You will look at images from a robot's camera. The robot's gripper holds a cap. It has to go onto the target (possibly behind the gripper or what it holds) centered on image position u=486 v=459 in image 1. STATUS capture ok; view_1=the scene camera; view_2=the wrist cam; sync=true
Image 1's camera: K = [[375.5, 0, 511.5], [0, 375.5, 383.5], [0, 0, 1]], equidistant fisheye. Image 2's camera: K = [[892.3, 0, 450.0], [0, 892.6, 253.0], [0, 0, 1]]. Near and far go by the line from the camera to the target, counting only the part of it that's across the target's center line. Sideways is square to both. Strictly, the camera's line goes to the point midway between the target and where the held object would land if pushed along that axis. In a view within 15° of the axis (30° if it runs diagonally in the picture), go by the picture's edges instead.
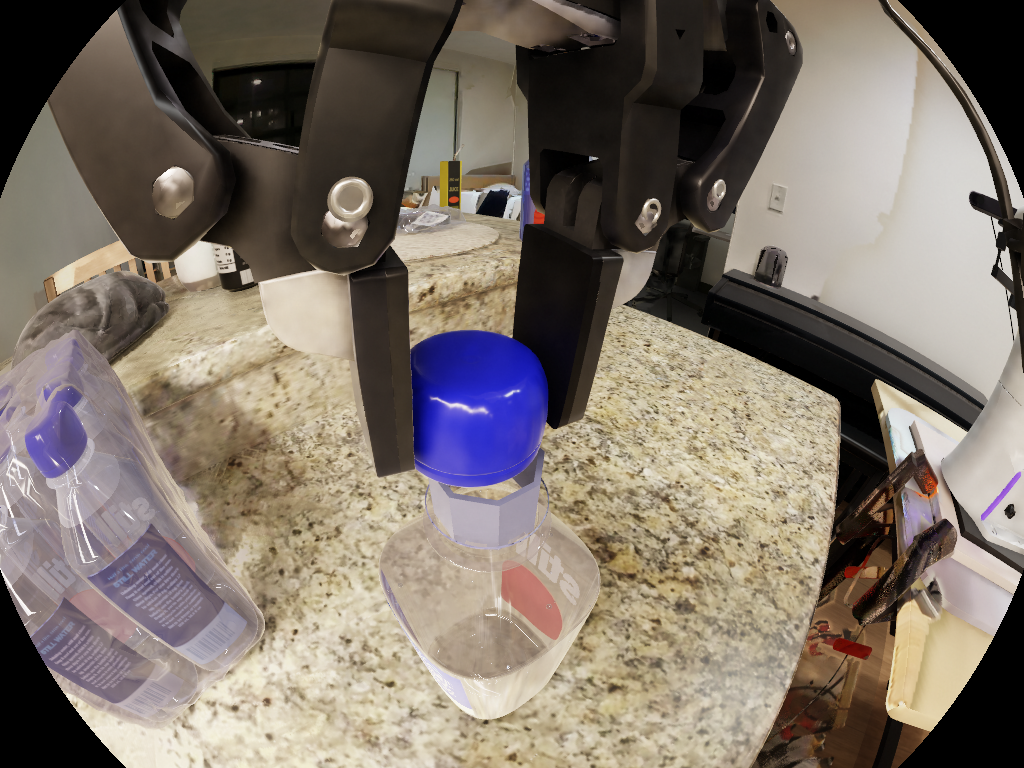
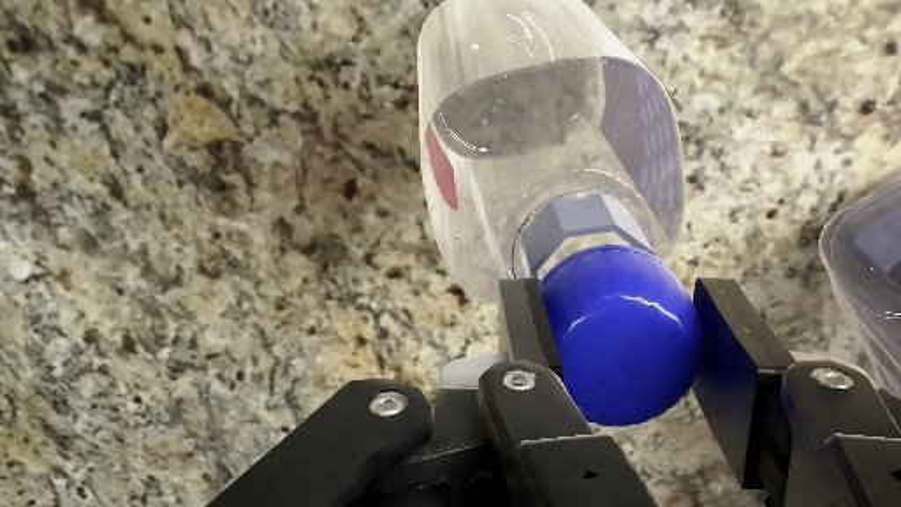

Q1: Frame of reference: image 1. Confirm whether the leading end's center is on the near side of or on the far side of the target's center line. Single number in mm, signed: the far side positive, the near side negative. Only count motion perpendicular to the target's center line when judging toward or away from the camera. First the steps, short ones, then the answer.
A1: Image 1: leading end at (470, 437), target at (486, 459)
Image 2: leading end at (604, 313), target at (593, 284)
Let g be the gap along the axis, d the offset away from image 1's camera, and s the offset to the right in image 1
s ≈ -3.7 mm
In image 1 it looks 4.9 mm out along the axis: 0.71 g + 0.7 d + 0.02 s = 4.9
In image 2 it looks -0.2 mm across the axis (right is positive): -0.72 d - 0.69 s = -0.2
Solving: g = 3.2 mm, d = 3.8 mm
Final answer: 3.8

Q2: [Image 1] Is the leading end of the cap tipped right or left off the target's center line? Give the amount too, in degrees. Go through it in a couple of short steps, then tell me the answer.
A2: Leading end at (470, 437)
20 mm back along its center line: (470, 359)
If it were straight, that would be at (468, 358)
The difference has a component of 2.8 px right
At about 5.21 px/mm, that's 2.8 / 5.21 = 0.5 mm
Its tail end leans asin(0.5 / 20) = 1° that way, so its leading end points left
Final answer: 1 deg left

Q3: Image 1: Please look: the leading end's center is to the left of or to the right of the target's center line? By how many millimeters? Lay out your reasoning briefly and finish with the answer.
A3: Leading end at (470, 437), target at (486, 459)
Gap along the axis ≈ 3.3 mm
Pushed straight on, it lands at (470, 448)
Its miss has a component of 16.3 px left
Scale that way ≈ 4.46 px/mm
Offset = 16.3 / 4.46 = 3.7 mm
Final answer: 3.7 mm left

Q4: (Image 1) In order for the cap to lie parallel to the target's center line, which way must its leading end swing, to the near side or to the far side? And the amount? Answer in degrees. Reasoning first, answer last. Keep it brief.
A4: Leading end at (470, 437)
20 mm back along its center line: (470, 359)
If it were straight, that would be at (468, 358)
The difference has a component of 1.4 px to the near side
At about 2.54 px/mm, that's 1.4 / 2.54 = 0.6 mm
Its tail end leans asin(0.6 / 20) = 2° that way, so its leading end points to the far side
Final answer: 2 deg to the near side
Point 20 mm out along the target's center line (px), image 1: (487, 383)
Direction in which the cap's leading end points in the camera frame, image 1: [-0.07, 0.82, 0.56]
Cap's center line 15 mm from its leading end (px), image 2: (618, 351)
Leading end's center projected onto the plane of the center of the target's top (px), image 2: (601, 305)

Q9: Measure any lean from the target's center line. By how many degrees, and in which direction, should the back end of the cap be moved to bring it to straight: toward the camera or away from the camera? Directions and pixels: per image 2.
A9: 2°, away from the camera

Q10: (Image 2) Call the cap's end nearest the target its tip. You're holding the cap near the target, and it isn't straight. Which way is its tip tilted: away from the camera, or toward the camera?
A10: away
